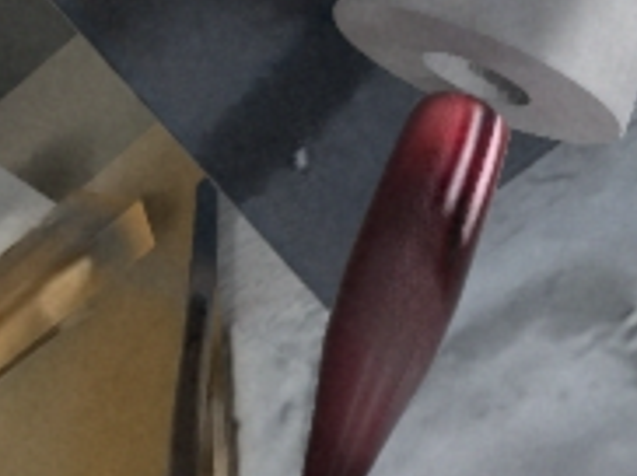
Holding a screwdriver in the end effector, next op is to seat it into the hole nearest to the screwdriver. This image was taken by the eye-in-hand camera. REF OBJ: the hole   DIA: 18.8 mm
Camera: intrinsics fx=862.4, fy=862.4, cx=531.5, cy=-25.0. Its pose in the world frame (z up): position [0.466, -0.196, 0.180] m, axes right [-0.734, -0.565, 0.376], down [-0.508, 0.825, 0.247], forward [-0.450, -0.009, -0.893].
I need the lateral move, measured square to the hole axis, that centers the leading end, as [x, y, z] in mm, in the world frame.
[1.7, -0.9, 2.1]
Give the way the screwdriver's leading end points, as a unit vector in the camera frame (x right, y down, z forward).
[0.25, -0.70, 0.67]
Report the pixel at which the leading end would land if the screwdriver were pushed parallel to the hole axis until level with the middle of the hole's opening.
(476, 84)
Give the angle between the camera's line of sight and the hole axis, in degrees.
75.9
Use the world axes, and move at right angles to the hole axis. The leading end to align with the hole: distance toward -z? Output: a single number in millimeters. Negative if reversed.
-2.1
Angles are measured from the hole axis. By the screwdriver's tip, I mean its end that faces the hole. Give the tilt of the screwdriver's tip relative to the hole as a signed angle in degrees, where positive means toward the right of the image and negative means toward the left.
-2.5°
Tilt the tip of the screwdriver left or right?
Right
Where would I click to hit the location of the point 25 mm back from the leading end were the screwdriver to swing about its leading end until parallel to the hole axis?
(400, 262)
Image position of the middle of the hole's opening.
(475, 79)
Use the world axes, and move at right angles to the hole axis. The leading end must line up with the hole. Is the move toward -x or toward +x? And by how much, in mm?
1.7 mm +x
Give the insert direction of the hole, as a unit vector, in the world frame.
[0.00, -0.91, -0.41]
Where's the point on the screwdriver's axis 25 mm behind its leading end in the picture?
(412, 252)
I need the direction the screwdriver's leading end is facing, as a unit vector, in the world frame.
[-0.13, -0.72, -0.68]
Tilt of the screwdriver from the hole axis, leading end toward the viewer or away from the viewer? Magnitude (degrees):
20.2° away
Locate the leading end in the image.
(465, 111)
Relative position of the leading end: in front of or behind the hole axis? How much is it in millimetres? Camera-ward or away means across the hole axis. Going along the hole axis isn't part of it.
Hard to tell from this view: somewhere between 1.0 mm in front and 9.0 mm behind. A closer look or another angle would help.
